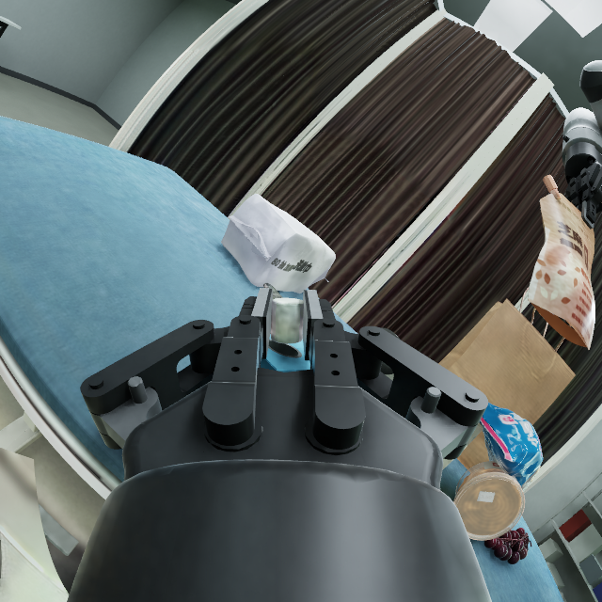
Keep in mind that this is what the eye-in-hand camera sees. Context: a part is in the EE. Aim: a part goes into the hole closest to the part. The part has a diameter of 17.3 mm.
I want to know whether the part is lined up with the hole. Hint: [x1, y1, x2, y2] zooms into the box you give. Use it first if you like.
[240, 290, 340, 390]
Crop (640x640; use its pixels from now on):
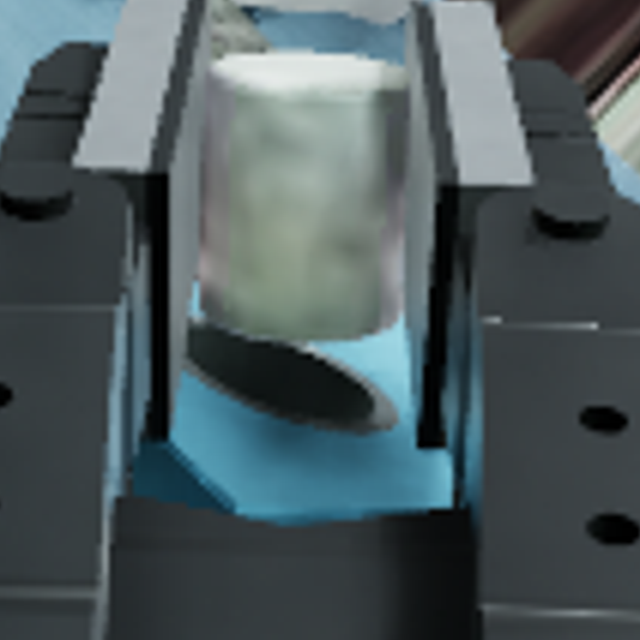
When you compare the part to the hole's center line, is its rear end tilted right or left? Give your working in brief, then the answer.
Leading end at [300, 316]
20 mm back along its center line: [310, 85]
If it were straight, that would be at [385, 101]
The difference has a component of 75.6 px left
At about 12.14 px/mm, that's 75.6 / 12.14 = 6.2 mm
Its rear end leans asin(6.2 / 20) = 18° that way, so its leading end points right
Answer: Left
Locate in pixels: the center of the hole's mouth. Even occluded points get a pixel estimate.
[276, 371]
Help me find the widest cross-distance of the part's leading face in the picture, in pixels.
206 px
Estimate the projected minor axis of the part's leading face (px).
59 px
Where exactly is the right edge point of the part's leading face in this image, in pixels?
[403, 324]
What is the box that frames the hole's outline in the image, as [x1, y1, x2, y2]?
[176, 324, 376, 422]
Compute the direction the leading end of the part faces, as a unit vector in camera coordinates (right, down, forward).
[-0.05, 0.99, 0.16]
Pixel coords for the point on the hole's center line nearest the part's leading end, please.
[299, 314]
